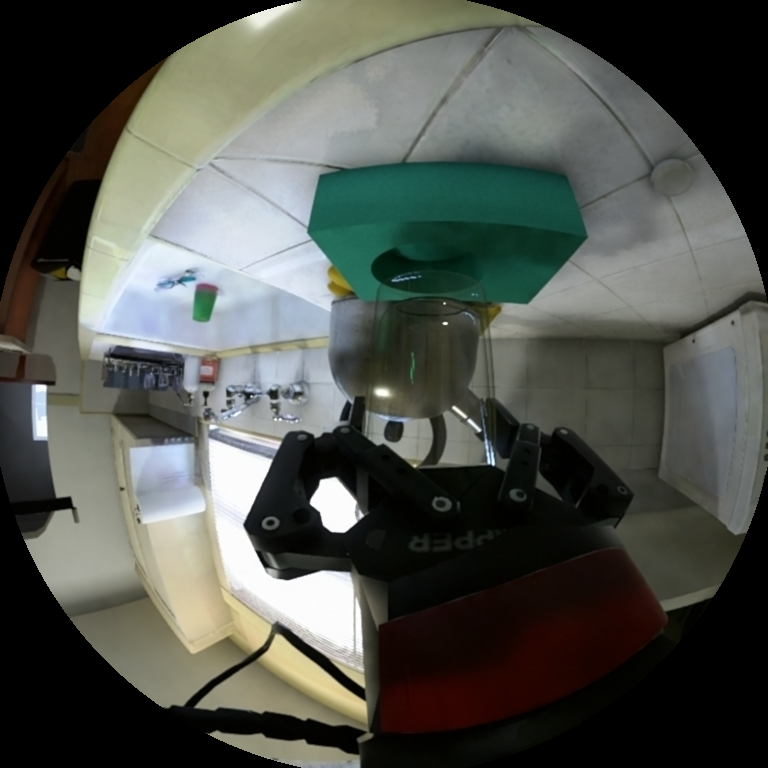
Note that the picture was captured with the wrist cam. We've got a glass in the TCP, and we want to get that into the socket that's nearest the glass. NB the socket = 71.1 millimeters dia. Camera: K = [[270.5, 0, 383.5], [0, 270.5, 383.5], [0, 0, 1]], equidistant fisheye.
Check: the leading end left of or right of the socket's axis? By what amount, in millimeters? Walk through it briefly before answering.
Leading end at (430, 287), socket at (428, 272)
Gap along the axis ≈ 11.7 mm
Pushed straight in, it lands at (430, 270)
Its miss has a component of 2.3 px right
Scale that way ≈ 1.62 px/mm
Offset = 2.3 / 1.62 = 1.4 mm
Final answer: 1.4 mm right
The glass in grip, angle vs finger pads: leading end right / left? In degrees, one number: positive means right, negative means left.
0
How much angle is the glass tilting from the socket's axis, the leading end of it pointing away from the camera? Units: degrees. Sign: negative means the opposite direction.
-4
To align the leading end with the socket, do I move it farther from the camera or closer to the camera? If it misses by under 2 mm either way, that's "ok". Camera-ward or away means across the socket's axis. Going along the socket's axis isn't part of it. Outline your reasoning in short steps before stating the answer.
Leading end at (430, 287), socket at (428, 272)
Gap along the axis ≈ 11.7 mm
Pushed straight in, it lands at (430, 270)
Its miss has a component of 2.6 px closer to the camera
Scale that way ≈ 0.71 px/mm
Offset = 2.6 / 0.71 = 3.7 mm
Final answer: farther
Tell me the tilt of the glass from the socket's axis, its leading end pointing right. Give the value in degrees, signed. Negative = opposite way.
-1
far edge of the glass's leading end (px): (430, 301)
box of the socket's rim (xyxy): [371, 242, 485, 293]
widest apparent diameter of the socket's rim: 115 px
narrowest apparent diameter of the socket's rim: 51 px
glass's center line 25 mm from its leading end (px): (431, 328)
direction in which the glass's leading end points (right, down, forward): [0.02, -1.00, -0.03]
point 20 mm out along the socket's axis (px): (428, 302)
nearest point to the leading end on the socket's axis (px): (428, 289)
